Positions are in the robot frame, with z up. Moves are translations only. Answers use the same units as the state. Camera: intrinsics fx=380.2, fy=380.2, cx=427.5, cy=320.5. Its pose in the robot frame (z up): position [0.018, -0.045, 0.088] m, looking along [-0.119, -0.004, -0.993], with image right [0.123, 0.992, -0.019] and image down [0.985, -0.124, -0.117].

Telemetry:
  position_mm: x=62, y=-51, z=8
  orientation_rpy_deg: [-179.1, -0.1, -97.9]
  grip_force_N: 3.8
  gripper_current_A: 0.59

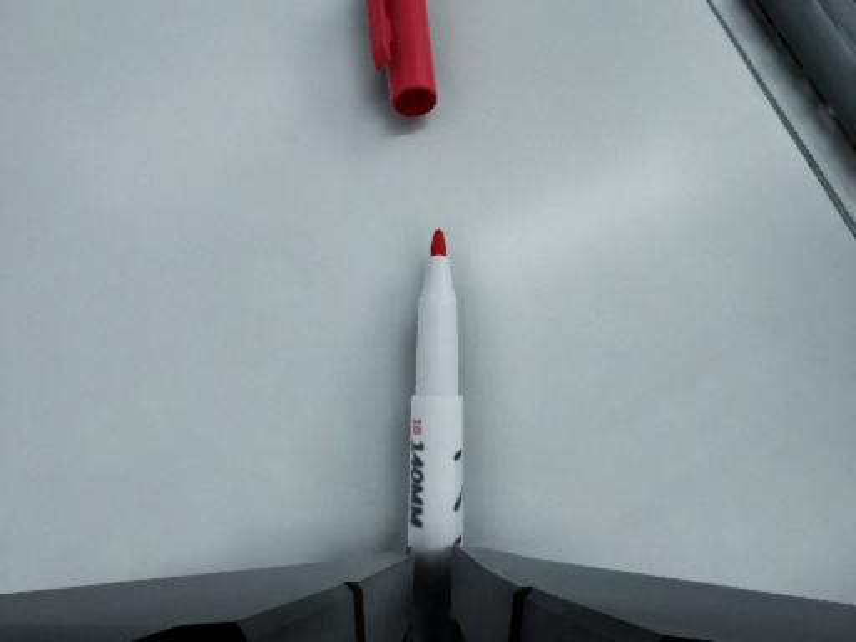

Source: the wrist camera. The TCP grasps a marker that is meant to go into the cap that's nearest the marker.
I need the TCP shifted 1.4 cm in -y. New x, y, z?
x=62, y=-65, z=8
